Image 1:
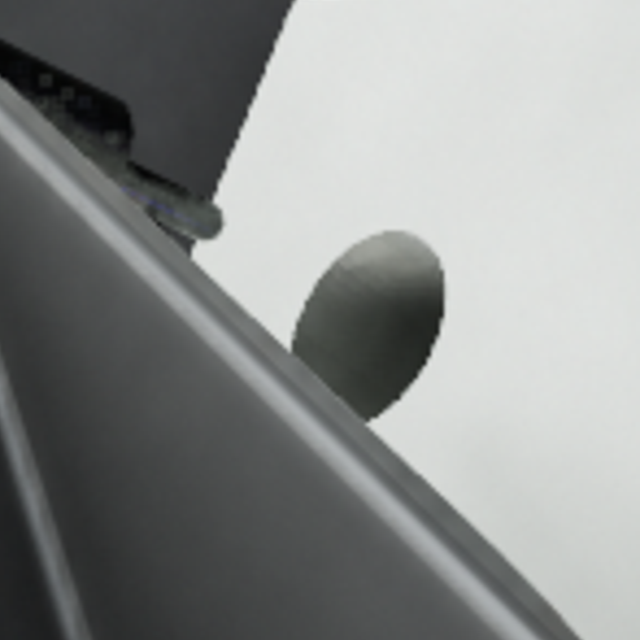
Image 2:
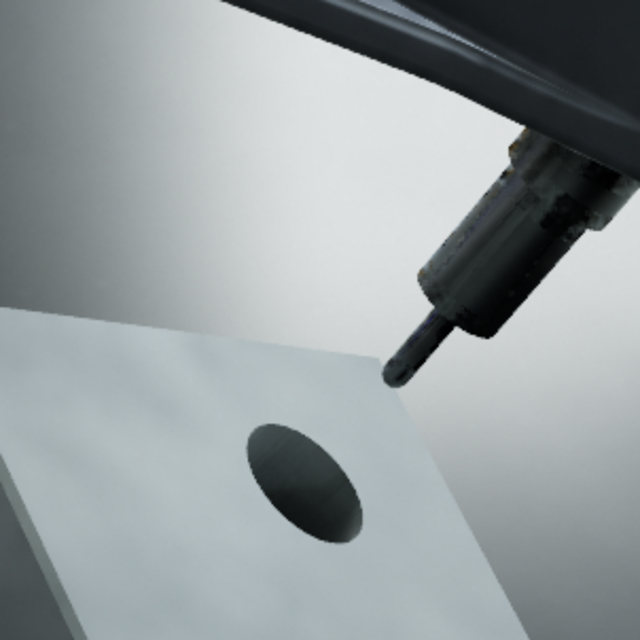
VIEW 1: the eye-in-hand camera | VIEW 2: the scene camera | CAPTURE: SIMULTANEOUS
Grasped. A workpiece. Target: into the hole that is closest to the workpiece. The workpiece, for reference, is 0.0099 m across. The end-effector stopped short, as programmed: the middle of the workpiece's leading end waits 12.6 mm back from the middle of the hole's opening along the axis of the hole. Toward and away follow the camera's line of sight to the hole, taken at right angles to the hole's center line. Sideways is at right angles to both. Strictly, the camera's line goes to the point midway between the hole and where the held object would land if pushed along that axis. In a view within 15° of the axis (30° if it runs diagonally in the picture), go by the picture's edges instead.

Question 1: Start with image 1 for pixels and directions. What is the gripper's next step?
Tilt the workpiece's back end 8° toward the top of the picture, pivoting on its leading end. Shift the workpiece 1.6 mm further from the camera. Then push it straight in.
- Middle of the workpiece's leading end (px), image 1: x=220, y=228
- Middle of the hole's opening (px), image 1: x=365, y=326
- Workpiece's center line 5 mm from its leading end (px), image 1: x=150, y=193
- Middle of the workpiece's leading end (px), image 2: x=387, y=384
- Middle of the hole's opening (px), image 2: x=305, y=483
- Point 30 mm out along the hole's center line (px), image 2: x=543, y=258
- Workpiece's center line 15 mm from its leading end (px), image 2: x=500, y=251
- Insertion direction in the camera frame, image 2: [-0.65, 0.58, 0.50]
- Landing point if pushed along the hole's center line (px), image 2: x=290, y=476
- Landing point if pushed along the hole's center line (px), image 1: x=378, y=339
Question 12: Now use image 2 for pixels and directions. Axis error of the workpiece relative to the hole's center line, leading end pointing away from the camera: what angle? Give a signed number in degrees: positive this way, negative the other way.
-5
